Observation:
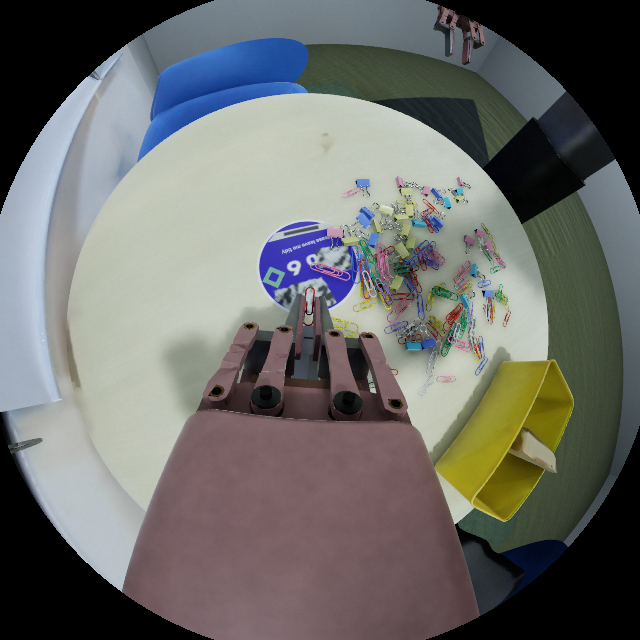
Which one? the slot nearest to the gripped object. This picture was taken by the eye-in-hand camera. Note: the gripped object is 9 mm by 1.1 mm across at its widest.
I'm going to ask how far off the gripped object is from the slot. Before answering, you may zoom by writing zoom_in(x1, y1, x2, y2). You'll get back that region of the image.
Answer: zoom_in(260, 250, 360, 350)
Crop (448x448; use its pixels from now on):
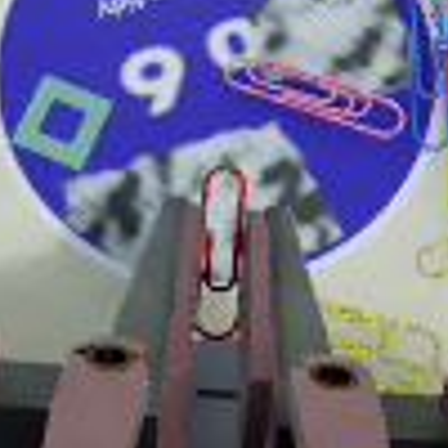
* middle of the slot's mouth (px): (224, 394)
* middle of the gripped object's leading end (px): (214, 339)
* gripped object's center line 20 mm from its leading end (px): (224, 239)
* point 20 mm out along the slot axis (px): (234, 298)
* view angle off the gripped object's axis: 61°
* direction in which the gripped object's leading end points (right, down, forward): [-0.10, 0.89, 0.45]
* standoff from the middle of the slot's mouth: 1.0 cm
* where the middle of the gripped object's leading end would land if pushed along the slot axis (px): (210, 388)
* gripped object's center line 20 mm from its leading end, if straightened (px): (224, 239)
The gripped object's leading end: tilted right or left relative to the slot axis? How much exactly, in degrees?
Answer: 0°
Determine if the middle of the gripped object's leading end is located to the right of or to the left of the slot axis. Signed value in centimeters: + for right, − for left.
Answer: -0.3
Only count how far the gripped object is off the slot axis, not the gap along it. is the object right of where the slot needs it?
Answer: no
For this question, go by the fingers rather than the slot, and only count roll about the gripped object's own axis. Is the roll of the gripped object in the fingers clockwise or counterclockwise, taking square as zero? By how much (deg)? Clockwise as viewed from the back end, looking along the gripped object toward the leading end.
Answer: Can't tell exactly from this view: somewhere between 24° clockwise and 17° counterclockwise. A closer look or another angle would help.
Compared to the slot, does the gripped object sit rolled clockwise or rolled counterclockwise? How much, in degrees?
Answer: Hard to tell from this view: somewhere between 21° clockwise and 20° counterclockwise. A closer look or another angle would help.
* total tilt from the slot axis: 0°
